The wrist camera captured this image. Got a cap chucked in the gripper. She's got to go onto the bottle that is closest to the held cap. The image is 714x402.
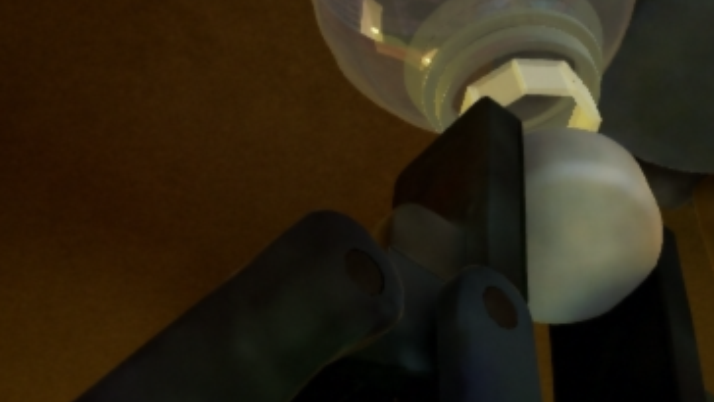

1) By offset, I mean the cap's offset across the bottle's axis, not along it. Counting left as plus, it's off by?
0.8 mm
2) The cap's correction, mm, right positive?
0.8 mm
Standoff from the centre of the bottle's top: 18.8 mm
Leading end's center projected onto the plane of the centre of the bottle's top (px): (522, 123)
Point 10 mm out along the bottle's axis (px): (549, 181)
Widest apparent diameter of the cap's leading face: 191 px
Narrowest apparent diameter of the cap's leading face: 156 px
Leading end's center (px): (553, 208)
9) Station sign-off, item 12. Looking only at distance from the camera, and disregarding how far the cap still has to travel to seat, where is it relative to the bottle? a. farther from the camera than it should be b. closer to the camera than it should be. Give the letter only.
b
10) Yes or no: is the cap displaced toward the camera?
Yes
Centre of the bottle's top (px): (533, 137)
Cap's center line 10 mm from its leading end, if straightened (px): (572, 260)
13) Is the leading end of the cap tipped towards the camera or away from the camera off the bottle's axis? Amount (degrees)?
Away, 15°
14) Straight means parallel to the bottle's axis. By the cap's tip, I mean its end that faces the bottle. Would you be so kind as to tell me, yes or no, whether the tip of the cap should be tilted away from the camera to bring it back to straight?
No
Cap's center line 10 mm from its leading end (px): (567, 248)
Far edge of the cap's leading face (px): (579, 279)
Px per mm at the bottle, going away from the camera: 4.2
